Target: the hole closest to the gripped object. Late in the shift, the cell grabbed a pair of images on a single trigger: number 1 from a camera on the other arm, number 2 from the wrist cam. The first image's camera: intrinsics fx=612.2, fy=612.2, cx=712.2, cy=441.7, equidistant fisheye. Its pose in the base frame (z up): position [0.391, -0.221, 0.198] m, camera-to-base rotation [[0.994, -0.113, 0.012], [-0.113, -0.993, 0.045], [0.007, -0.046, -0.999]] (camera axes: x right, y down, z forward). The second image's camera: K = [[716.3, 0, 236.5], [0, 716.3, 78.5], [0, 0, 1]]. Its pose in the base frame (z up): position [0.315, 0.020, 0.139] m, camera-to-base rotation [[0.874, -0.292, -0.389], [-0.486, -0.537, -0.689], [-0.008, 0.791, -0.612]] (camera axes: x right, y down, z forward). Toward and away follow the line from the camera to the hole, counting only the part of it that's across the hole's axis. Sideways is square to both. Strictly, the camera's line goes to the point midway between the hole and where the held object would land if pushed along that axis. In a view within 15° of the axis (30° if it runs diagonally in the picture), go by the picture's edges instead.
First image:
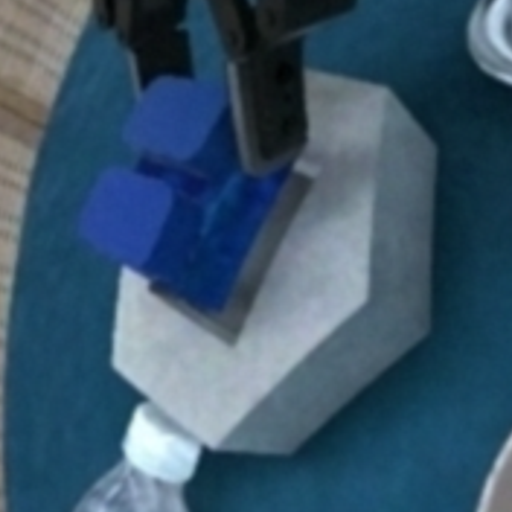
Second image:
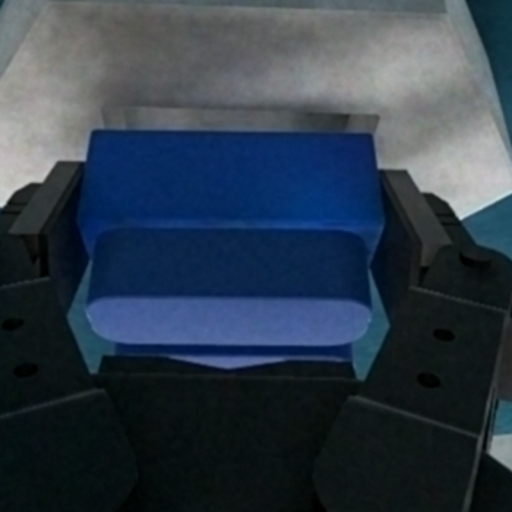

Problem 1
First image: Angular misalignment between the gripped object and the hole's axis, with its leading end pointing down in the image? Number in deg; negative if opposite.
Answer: +1
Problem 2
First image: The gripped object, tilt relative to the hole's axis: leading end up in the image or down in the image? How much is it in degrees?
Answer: down, 1°
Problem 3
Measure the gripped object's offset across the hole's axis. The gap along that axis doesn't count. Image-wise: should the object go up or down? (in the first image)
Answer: Down
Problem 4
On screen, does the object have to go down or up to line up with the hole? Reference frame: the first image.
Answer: Down
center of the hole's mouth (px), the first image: [223, 230]
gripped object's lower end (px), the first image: [214, 205]
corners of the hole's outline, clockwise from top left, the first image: [222, 133], [322, 166], [234, 349], [146, 290]
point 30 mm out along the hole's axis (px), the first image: [166, 201]
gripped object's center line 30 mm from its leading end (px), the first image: [157, 170]
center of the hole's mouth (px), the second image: [236, 182]
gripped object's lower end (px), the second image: [232, 199]
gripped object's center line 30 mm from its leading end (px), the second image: [229, 320]
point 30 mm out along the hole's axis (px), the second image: [235, 294]
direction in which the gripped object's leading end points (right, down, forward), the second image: [0.01, -0.78, 0.63]
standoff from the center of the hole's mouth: 8.6 mm
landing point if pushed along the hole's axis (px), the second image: [232, 169]
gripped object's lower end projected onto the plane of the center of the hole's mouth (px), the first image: [230, 213]
